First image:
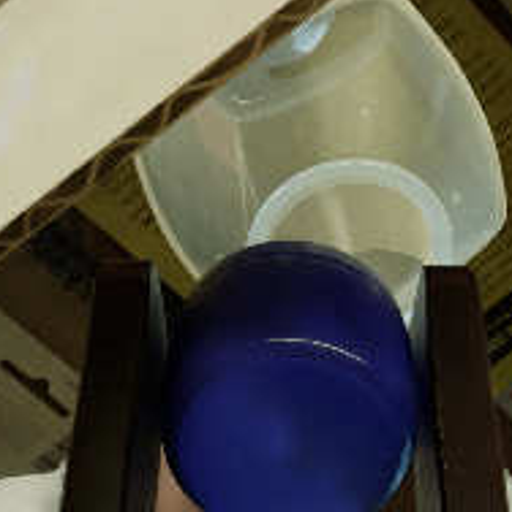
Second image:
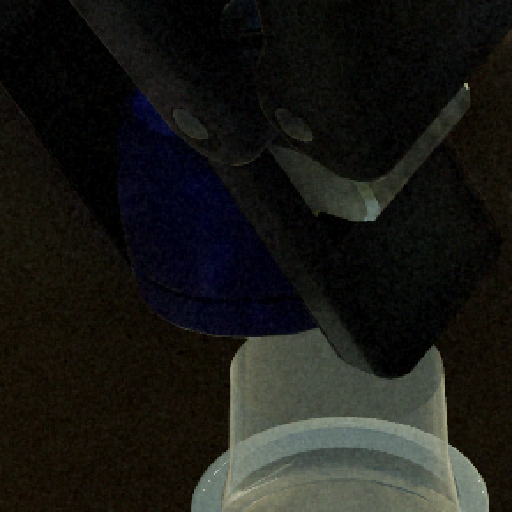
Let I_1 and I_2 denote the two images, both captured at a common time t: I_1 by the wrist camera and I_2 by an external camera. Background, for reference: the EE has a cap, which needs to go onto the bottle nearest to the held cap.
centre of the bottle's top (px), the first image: (370, 321)
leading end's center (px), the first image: (290, 335)
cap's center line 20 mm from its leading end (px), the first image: (289, 437)
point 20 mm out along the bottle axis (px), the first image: (400, 413)
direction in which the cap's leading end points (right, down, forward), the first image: [0.01, -0.35, 0.94]
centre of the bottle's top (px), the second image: (336, 369)
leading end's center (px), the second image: (274, 272)
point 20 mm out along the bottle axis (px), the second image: (332, 209)
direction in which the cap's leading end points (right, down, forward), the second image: [0.10, 0.88, 0.47]
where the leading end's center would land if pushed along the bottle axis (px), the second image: (276, 317)
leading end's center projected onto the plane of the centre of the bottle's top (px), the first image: (286, 310)

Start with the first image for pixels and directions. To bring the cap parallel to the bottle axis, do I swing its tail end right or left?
right

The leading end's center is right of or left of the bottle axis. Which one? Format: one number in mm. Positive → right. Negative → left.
-11.1

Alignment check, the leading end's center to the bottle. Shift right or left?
right

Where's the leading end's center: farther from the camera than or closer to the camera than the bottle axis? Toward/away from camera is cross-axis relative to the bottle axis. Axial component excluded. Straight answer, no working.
closer

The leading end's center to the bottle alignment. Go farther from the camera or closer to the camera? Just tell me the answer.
farther
